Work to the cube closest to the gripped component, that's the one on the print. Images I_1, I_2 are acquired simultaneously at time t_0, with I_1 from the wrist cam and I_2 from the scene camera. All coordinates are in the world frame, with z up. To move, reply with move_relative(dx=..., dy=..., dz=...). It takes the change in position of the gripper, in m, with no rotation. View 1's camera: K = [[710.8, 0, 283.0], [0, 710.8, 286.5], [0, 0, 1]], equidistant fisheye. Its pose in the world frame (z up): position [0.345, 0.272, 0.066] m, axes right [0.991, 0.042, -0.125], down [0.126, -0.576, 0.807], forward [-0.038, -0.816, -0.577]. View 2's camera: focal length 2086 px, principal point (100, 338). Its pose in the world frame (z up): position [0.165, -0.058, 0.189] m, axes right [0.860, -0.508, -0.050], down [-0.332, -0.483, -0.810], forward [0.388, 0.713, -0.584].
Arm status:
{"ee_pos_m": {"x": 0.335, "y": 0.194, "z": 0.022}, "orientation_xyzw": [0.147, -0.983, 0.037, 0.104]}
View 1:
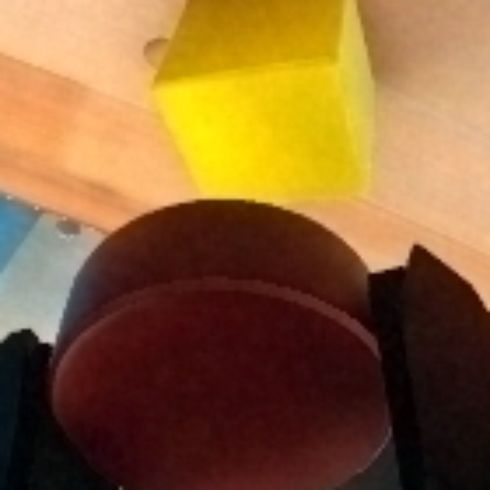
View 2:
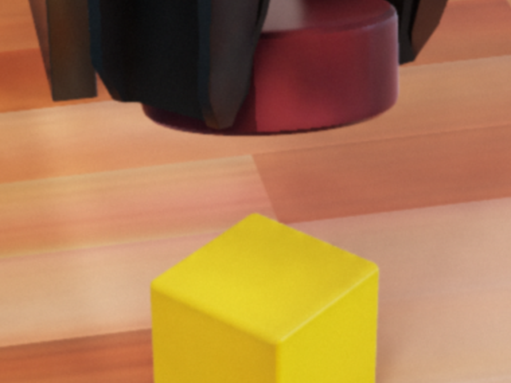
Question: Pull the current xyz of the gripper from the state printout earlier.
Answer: {"x": 0.335, "y": 0.194, "z": 0.022}
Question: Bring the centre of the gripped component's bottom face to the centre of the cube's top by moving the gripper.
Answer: move_relative(dx=0.000, dy=0.002, dz=-0.033)
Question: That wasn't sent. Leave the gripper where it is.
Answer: move_relative(dx=0.000, dy=0.000, dz=0.000)
